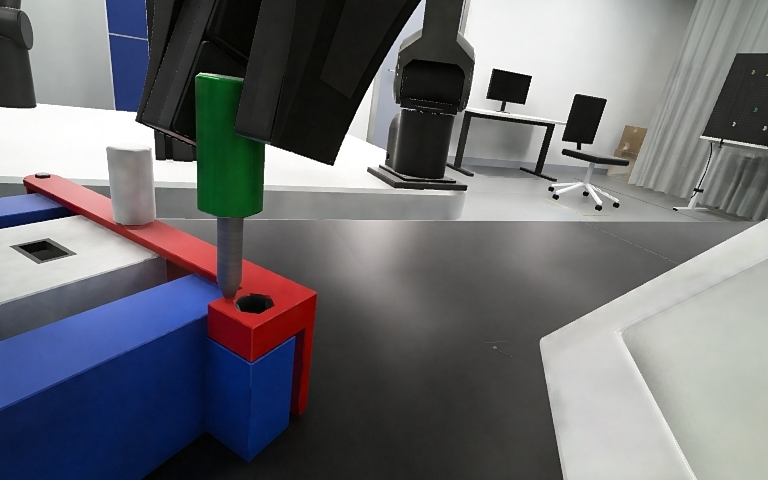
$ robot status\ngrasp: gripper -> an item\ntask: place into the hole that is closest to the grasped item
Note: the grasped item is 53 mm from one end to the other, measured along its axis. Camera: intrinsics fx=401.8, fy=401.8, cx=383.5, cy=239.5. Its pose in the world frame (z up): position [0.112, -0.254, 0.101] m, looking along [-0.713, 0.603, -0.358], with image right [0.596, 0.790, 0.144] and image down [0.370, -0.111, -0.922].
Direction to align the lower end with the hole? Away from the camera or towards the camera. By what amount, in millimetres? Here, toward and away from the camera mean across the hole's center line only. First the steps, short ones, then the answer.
Lower end at (229, 296), hole at (254, 302)
Gap along the axis ≈ 0.6 mm
Pushed straight in, it lands at (229, 298)
Its miss has a component of 5.1 px away from the camera
Scale that way ≈ 2.0 px/mm
Offset = 5.1 / 2.0 = 2.6 mm
Answer: 2.6 mm towards
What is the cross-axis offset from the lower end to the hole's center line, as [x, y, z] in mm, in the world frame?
[4.4, 4.9, 0.0]
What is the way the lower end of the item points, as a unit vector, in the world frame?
[-0.01, 0.00, -1.00]
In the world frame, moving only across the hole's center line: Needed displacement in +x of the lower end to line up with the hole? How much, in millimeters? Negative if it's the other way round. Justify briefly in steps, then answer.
Move right ≈ 6.1 mm, along [0.33, 0.94, 0.00]
Move away from the camera ≈ -2.6 mm, along [-0.94, 0.33, 0.00]
x: 6.1 × 0.33 + -2.6 × -0.94 = 4.5 mm
Answer: 4.5
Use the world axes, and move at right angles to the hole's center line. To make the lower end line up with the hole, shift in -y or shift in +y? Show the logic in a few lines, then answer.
Move right ≈ 6.1 mm, along [0.33, 0.94, 0.00]
Move away from the camera ≈ -2.6 mm, along [-0.94, 0.33, 0.00]
y: 6.1 × 0.94 + -2.6 × 0.33 = 4.9 mm
Answer: +y
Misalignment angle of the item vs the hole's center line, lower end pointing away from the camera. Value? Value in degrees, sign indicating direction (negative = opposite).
1
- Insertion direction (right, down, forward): [-0.14, 0.92, 0.36]
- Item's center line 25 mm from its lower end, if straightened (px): (229, 204)
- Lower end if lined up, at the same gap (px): (254, 301)
